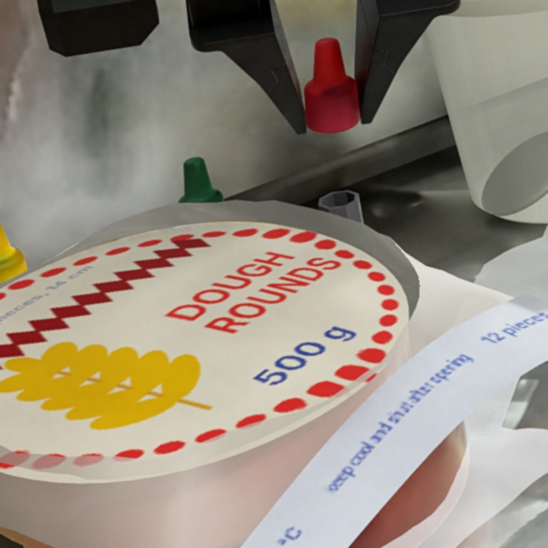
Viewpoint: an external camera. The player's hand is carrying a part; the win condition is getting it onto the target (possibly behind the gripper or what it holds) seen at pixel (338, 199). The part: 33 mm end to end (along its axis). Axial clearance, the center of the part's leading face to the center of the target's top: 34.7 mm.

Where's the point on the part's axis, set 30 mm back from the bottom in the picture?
(324, 49)
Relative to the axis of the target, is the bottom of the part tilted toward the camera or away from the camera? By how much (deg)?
0°
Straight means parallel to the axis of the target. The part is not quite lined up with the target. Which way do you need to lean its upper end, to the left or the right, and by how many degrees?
To the left, 3°
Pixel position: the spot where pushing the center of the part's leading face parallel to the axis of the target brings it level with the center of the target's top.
(347, 205)
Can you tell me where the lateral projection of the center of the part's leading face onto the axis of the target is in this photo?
(323, 119)
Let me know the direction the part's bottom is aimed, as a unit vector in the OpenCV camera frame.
[0.13, 0.88, 0.45]
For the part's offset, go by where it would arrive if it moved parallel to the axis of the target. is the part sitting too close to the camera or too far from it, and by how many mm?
too close to the camera, 7 mm
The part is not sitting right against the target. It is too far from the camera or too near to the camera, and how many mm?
Too near to the camera, by 7 mm.
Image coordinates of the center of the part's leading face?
(333, 124)
